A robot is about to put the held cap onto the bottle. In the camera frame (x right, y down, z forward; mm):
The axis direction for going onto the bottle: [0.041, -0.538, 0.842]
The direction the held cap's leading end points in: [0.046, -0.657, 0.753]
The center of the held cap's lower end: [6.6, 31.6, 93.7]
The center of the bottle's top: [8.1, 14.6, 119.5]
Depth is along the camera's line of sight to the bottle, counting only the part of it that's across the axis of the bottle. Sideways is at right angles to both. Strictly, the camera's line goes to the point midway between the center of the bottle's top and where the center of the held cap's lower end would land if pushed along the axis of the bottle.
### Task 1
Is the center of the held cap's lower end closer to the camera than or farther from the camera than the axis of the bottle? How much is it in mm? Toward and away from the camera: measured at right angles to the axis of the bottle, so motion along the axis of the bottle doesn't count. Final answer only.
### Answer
0 mm
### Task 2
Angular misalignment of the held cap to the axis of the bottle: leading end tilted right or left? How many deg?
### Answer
1° right
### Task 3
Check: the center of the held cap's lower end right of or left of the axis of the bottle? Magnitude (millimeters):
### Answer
0 mm
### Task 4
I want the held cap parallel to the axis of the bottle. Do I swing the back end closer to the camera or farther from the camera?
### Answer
closer
